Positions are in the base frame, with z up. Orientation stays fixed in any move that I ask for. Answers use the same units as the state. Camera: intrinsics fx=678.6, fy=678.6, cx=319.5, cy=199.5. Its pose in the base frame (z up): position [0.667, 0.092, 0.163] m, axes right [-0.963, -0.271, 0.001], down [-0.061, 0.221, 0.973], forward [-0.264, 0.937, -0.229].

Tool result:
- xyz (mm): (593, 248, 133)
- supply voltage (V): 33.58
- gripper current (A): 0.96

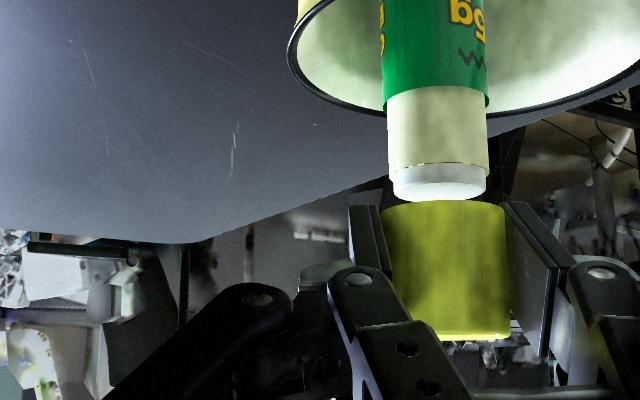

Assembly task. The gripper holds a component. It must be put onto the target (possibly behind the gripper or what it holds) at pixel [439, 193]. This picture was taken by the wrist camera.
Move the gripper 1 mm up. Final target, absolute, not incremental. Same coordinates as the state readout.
(593, 248, 134)
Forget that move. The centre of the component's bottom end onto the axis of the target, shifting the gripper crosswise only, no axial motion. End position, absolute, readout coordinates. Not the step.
(585, 263, 133)
